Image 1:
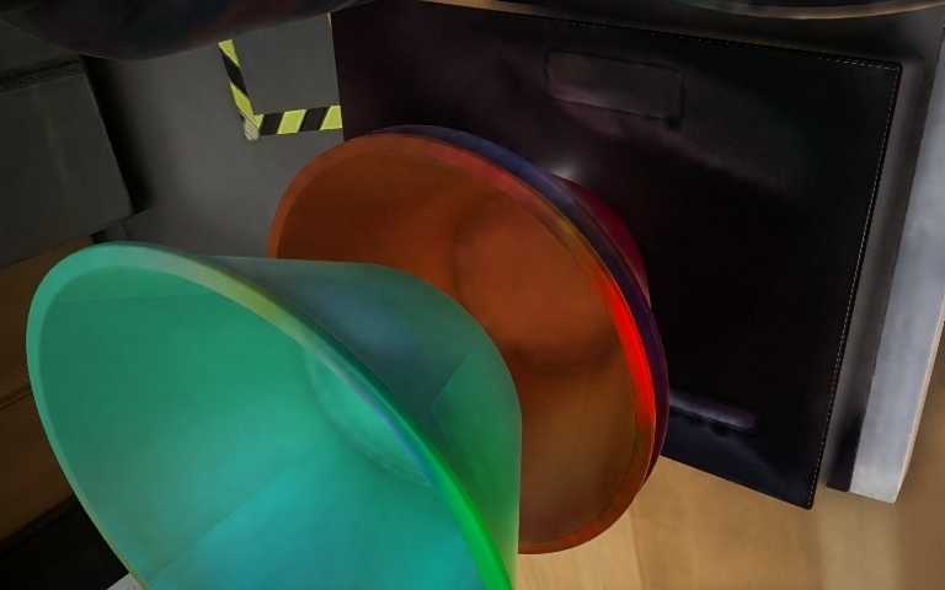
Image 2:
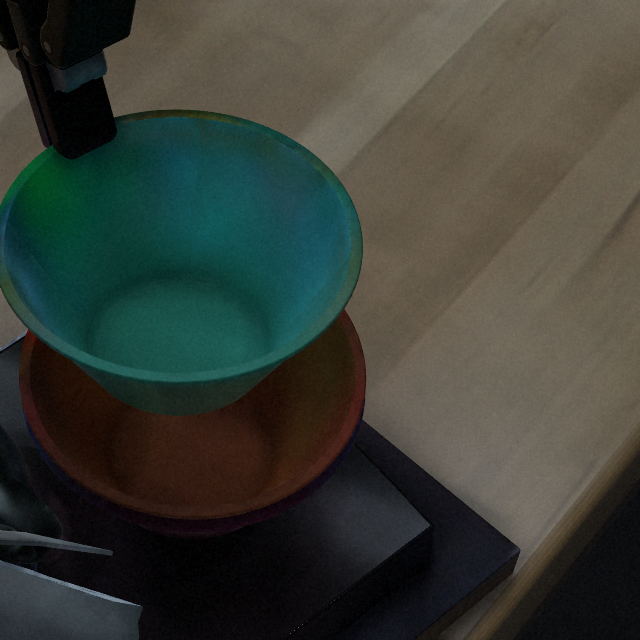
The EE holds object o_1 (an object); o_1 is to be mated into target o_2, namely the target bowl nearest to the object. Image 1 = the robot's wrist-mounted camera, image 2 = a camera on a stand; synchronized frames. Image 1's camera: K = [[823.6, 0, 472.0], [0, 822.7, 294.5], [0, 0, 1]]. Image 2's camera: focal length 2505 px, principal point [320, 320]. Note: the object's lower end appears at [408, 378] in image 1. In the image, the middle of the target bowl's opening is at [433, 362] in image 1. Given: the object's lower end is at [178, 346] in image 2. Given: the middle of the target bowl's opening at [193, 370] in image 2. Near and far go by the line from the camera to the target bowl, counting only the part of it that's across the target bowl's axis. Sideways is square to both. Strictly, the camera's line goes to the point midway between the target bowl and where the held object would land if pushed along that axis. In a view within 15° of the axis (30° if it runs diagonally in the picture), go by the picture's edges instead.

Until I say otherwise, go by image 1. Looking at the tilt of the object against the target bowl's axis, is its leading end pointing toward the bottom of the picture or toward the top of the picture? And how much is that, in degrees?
up, 3.5 degrees

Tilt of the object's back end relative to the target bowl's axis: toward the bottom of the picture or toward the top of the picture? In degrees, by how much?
down, 3.5 degrees

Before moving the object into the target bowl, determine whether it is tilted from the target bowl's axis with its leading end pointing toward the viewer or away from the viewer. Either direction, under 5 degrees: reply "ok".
ok

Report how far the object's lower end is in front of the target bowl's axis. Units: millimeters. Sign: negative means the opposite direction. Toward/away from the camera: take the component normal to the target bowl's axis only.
+5.4

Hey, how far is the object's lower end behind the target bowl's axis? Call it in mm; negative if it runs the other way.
-5.4

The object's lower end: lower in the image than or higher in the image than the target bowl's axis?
higher
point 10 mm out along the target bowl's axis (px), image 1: [409, 381]
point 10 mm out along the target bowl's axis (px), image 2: [193, 353]
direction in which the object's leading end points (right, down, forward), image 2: [-0.05, 0.65, 0.76]
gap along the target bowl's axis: 14.2 mm
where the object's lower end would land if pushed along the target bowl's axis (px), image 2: [177, 371]
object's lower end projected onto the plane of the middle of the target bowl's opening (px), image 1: [442, 351]
